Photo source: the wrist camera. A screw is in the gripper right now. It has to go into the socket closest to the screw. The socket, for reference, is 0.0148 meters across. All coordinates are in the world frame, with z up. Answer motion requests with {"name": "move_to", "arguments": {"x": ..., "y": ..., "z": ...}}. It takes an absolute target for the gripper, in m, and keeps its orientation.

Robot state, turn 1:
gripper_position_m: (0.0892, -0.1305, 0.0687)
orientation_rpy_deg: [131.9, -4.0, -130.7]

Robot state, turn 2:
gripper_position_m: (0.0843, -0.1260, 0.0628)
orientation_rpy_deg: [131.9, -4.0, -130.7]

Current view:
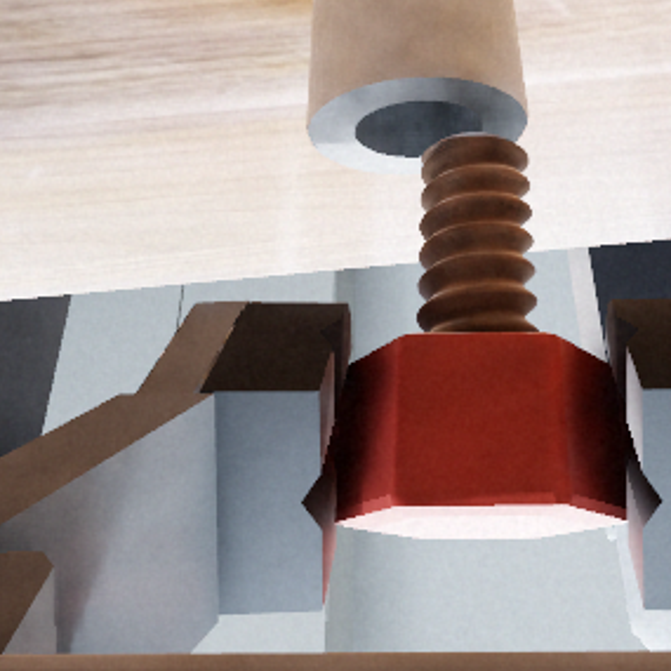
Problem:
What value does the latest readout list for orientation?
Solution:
[131.9, -4.0, -130.7]
